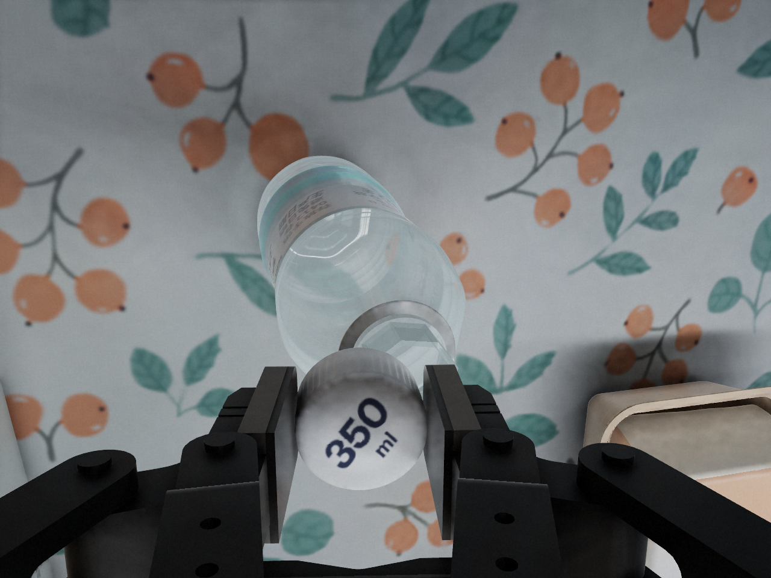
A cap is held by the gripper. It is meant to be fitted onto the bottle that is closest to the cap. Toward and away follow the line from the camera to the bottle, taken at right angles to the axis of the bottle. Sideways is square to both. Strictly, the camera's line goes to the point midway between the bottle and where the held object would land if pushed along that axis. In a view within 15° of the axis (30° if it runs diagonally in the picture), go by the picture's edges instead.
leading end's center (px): (358, 404)
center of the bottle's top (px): (411, 383)
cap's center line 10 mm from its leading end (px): (361, 424)
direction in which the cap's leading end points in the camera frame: [-0.10, -0.30, 0.95]
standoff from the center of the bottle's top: 0.0040 m
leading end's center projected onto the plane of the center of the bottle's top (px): (355, 396)
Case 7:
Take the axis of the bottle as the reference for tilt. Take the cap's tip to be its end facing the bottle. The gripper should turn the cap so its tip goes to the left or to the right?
So the tip goes to the left.
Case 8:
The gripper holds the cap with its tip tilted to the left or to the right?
The tip is tilted to the right.
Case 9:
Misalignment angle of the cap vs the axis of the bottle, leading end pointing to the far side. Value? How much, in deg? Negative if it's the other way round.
6
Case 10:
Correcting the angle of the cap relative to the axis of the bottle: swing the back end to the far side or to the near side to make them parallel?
far side
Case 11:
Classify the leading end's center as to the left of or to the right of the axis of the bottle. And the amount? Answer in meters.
left, 0.0139 m
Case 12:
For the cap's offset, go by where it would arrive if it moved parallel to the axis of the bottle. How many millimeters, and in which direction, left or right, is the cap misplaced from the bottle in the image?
13.9 mm, left
